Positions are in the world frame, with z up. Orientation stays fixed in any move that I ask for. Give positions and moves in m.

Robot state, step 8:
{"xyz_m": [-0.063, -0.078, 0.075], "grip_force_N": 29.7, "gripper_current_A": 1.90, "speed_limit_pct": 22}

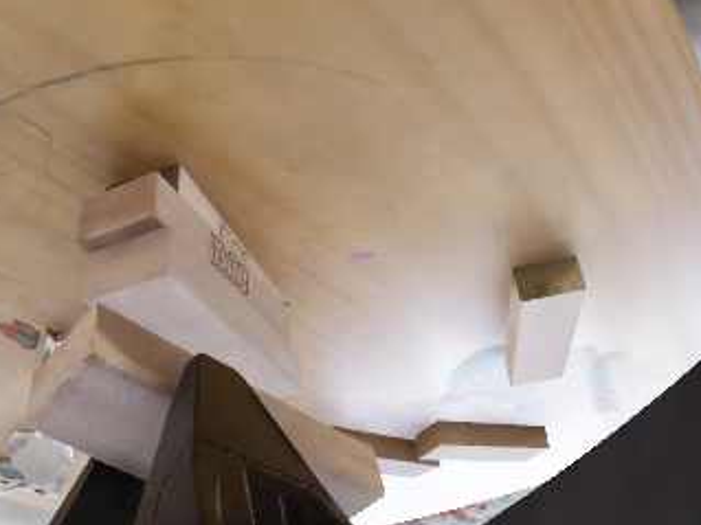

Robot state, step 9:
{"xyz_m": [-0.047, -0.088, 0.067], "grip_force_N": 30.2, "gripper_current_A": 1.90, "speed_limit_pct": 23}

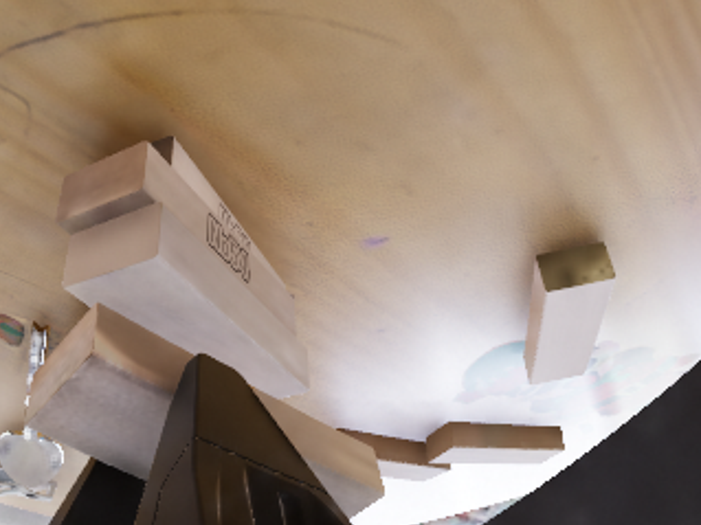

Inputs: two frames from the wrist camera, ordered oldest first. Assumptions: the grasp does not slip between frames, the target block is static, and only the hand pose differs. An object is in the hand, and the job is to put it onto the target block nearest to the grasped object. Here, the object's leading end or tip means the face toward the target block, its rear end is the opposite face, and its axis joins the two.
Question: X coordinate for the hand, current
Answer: -0.047 m

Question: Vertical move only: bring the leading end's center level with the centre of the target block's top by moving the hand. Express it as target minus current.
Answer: [0.000, 0.000, -0.022]
